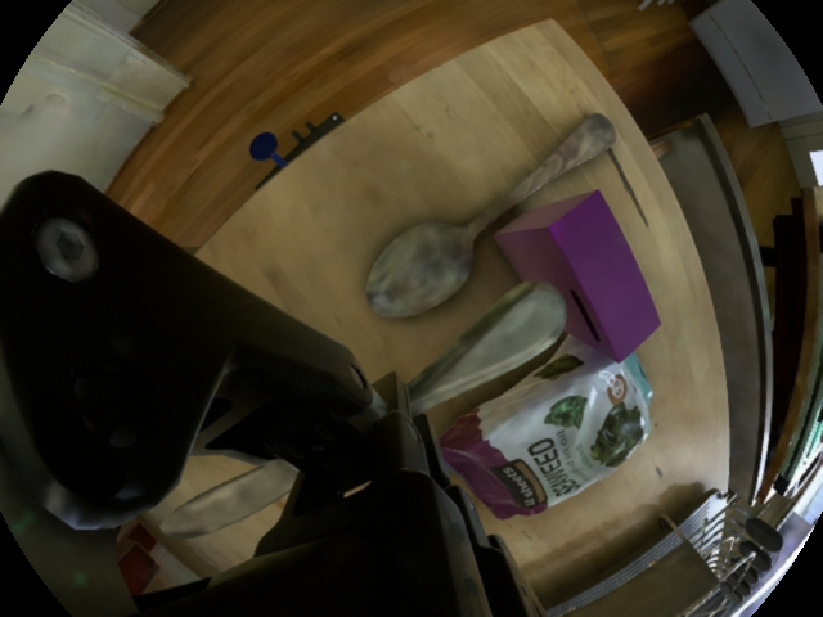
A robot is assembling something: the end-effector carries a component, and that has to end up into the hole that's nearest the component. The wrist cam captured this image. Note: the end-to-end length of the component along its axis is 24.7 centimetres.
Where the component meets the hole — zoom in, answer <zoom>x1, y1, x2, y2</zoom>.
<zoom>420, 200, 670, 450</zoom>
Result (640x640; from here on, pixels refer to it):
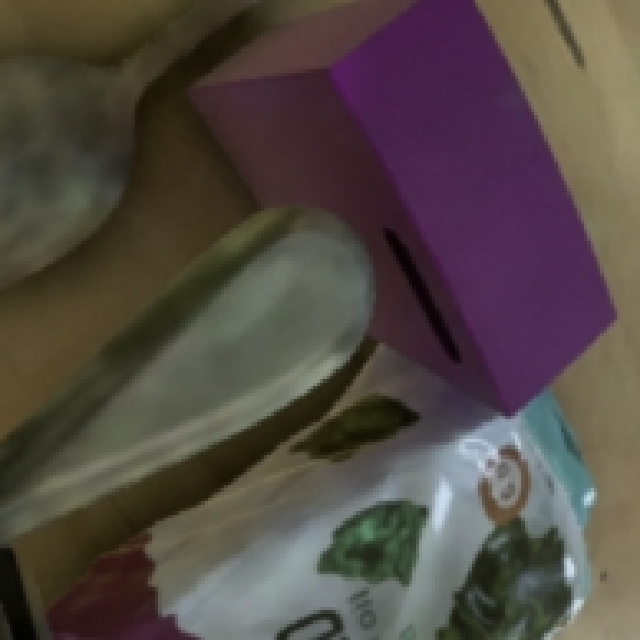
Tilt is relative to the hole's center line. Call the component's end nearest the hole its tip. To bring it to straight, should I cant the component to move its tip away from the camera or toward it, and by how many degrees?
Tip toward the camera, 5°
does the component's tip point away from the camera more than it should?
yes
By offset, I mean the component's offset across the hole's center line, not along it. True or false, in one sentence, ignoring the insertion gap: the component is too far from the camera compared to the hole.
False, it is not too far from the camera.
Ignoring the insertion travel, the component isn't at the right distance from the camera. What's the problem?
It's too close to the camera.
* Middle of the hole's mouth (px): (424, 297)
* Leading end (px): (362, 245)
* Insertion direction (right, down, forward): [0.80, -0.59, -0.11]
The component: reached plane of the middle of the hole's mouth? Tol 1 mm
No
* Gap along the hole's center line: 6 mm
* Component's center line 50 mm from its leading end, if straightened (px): (79, 453)
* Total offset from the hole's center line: 16 mm
